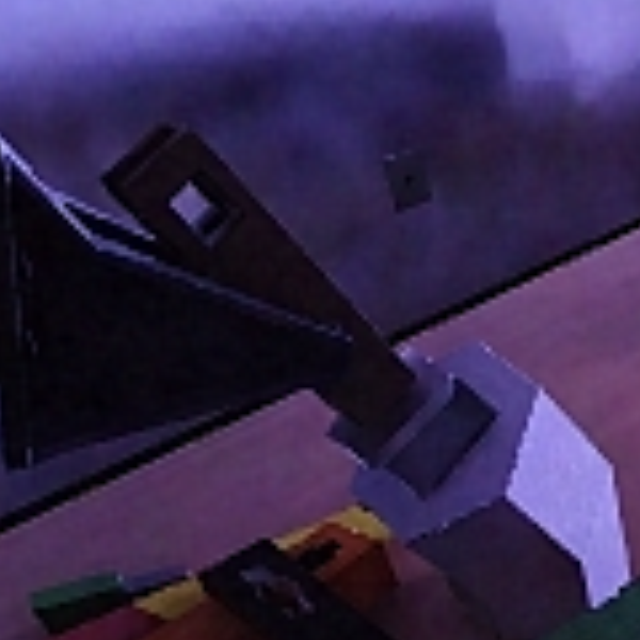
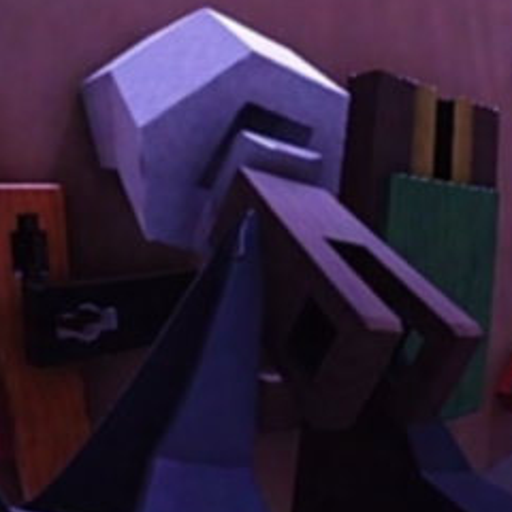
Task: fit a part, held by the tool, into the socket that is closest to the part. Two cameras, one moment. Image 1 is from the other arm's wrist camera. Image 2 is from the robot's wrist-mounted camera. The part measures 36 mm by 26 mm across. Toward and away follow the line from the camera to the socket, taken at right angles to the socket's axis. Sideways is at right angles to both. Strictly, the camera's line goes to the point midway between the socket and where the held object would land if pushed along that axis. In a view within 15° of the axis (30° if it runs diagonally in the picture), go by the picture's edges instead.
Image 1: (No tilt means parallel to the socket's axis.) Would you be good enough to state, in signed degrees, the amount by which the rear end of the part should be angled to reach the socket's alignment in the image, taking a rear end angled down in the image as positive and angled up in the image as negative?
+6.1°
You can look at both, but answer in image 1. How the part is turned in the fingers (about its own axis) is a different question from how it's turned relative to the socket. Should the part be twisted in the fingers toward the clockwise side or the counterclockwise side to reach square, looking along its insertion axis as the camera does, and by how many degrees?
the clockwise side, 5.5 degrees
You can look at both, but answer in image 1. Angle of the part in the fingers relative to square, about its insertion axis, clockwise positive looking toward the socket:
-5.5°
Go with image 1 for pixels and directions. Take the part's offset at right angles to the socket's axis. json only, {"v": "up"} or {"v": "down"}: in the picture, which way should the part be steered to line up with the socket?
{"v": "up"}
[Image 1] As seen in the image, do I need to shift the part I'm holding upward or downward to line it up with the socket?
upward
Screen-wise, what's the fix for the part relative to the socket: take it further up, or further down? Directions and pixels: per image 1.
Take it further up on the screen.
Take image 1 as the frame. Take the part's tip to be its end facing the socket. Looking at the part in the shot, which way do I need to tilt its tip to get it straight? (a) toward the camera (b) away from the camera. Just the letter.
b
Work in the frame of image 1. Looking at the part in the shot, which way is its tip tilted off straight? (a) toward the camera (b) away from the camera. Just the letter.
a
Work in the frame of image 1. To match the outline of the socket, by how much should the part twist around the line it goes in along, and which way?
Clockwise, 5.4°.
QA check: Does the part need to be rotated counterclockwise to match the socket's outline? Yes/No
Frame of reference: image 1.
No
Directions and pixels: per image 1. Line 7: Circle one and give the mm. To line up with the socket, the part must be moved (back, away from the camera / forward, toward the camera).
Forward, toward the camera, 2 mm
